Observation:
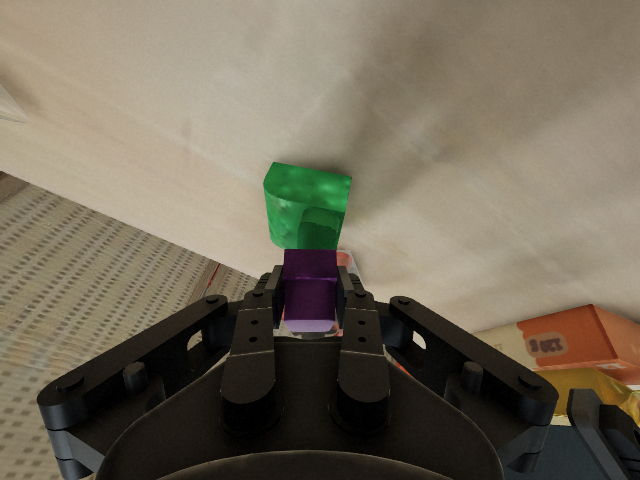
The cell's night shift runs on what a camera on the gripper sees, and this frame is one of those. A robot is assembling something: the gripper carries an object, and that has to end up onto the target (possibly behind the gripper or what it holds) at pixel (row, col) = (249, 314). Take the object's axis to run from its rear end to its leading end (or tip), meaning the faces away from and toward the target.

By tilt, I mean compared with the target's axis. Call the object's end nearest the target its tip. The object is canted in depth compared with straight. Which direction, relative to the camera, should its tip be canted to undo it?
Away from the camera
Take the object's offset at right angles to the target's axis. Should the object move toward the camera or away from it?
away
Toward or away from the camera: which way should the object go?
Away from the camera
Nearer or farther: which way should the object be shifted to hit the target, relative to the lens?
Farther
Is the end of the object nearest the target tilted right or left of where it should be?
left
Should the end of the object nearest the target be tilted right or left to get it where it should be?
right
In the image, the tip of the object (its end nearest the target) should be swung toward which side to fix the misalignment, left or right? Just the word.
right
